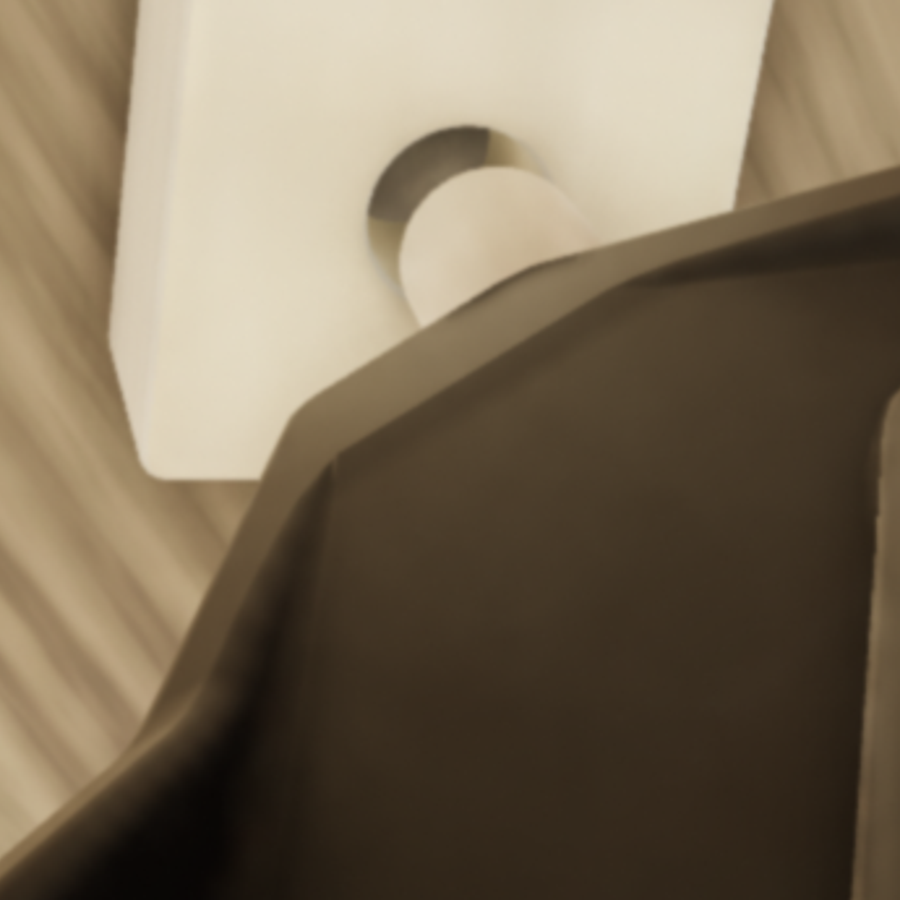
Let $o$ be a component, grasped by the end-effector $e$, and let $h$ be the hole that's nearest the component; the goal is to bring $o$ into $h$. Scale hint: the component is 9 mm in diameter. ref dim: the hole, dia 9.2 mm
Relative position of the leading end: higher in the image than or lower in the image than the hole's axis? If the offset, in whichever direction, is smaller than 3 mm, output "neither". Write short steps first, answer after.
Leading end at [491, 256], hole at [464, 222]
Gap along the axis ≈ 4.5 mm
Pushed straight in, it lands at [468, 224]
Its miss has a component of 2.9 px toward the bottom of the picture
Scale that way ≈ 19.03 px/mm
Offset = 2.9 / 19.03 = 0.2 mm
Answer: neither
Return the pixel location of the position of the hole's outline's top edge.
[461, 129]
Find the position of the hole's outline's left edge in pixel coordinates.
[368, 232]
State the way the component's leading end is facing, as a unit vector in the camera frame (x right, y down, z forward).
[-0.24, -0.32, 0.92]
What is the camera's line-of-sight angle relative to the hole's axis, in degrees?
24 degrees
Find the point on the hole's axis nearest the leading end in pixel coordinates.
[486, 253]
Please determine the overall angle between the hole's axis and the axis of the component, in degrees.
5 degrees
